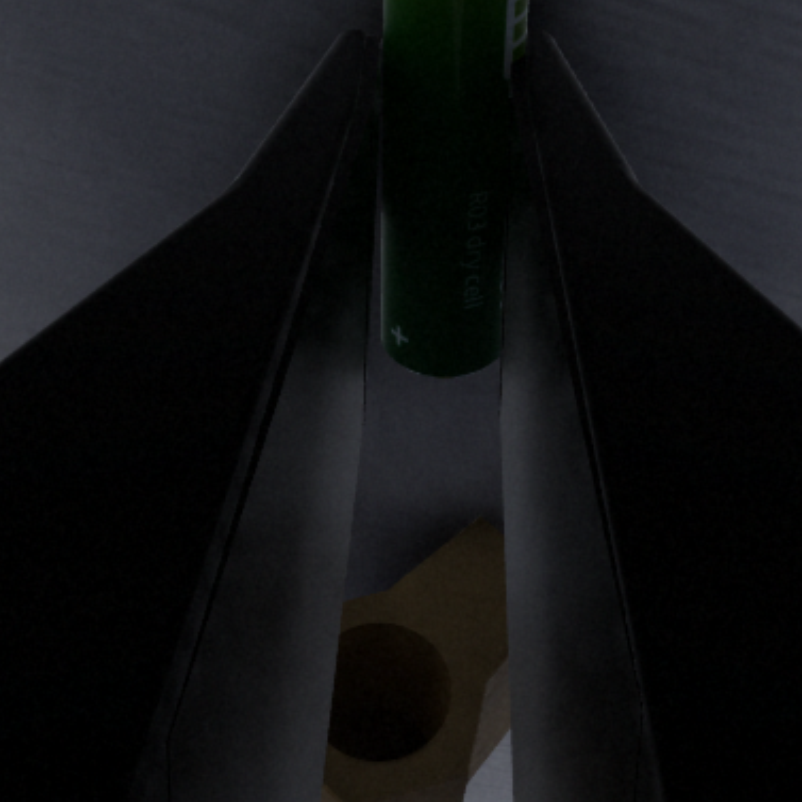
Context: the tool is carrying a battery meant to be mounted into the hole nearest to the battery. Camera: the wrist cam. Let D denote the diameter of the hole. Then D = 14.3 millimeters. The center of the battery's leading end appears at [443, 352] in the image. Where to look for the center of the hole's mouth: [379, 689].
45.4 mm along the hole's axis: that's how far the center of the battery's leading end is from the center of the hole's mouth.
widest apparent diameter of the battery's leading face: 121 px
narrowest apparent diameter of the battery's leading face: 76 px
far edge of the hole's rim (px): [387, 623]
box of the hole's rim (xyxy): [305, 622, 451, 761]
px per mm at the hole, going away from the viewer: 9.7
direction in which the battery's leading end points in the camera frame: [-0.06, 0.86, 0.51]
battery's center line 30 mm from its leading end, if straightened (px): [479, 80]
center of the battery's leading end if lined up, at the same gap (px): [410, 416]
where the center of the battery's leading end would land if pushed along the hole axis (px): [406, 629]

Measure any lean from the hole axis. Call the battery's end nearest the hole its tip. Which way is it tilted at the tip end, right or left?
right

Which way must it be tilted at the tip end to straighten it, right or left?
left

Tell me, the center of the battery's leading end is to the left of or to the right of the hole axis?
right

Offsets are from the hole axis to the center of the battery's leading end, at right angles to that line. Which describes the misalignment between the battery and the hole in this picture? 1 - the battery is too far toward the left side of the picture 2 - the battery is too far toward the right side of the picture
2

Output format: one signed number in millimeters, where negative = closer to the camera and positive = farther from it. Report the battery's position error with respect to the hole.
6.7

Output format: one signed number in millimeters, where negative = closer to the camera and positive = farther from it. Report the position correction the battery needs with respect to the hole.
-6.7

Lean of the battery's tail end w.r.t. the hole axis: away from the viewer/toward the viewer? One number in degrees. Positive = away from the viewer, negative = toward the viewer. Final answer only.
12.7

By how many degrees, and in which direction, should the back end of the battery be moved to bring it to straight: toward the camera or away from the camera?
12.7°, toward the camera
